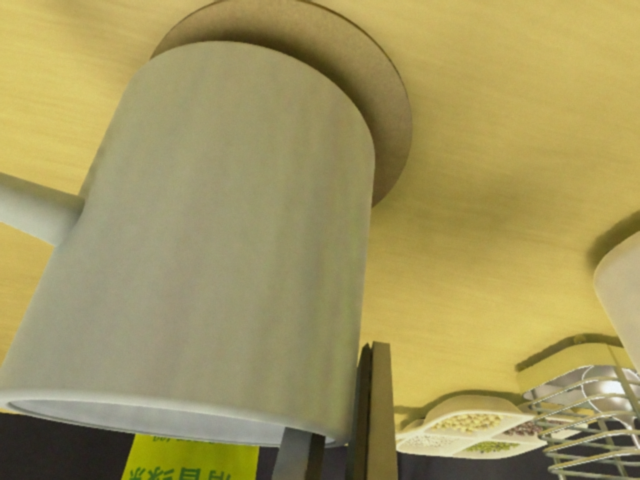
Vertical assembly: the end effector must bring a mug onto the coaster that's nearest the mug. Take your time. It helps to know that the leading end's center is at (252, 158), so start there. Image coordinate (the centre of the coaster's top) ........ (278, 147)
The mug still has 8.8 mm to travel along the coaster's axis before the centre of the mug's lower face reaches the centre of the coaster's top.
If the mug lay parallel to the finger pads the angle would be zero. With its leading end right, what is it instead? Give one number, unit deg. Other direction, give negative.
-4

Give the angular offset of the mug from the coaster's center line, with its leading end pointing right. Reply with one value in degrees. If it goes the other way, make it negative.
1

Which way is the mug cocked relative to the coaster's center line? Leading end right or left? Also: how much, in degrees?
Right, 1°

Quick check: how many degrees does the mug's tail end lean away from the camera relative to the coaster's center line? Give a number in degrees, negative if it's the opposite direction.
8

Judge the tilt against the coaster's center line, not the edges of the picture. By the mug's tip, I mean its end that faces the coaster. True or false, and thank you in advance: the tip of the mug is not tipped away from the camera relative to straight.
True
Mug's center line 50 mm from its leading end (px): (222, 281)
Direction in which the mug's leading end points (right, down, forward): [0.08, -0.84, 0.54]
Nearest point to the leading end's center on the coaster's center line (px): (275, 161)
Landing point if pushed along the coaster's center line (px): (255, 144)
